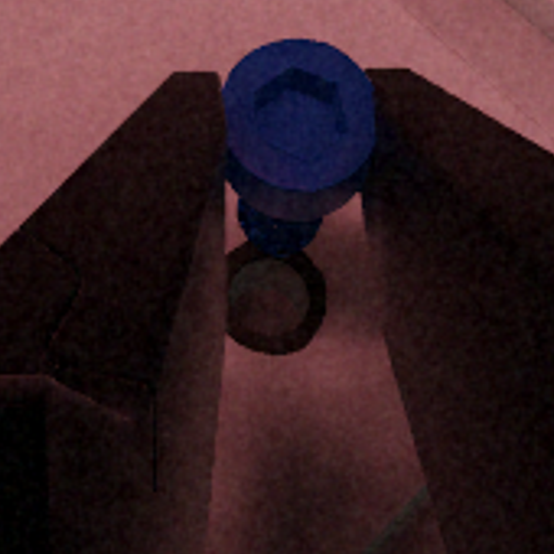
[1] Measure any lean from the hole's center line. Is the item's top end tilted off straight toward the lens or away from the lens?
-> Toward the lens, 8.2 degrees.
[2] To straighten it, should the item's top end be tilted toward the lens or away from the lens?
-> Away from the lens, 8.2 degrees.
